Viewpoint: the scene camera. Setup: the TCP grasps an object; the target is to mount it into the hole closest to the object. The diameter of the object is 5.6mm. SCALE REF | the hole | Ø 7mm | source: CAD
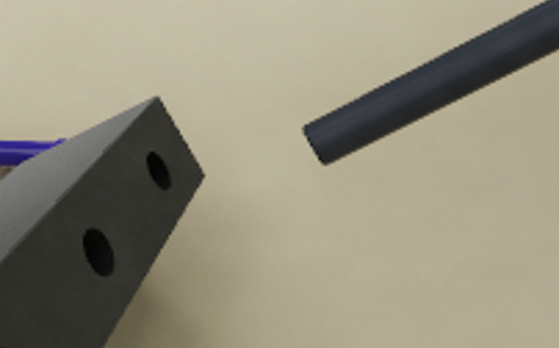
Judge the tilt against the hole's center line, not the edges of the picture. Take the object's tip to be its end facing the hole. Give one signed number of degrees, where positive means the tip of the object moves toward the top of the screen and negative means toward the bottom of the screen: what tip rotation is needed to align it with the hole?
4

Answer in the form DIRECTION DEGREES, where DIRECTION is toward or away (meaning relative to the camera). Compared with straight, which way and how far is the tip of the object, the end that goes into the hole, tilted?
toward 14

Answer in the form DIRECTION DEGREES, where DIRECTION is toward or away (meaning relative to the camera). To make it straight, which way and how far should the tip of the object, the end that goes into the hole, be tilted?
away 14

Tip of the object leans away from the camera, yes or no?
No

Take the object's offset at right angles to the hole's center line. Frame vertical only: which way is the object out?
Toward the top

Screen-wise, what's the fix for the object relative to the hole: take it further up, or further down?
Take it further down on the screen.

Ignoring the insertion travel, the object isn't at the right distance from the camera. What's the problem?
It's too far from the camera.

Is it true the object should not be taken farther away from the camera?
Yes

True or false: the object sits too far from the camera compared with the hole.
True
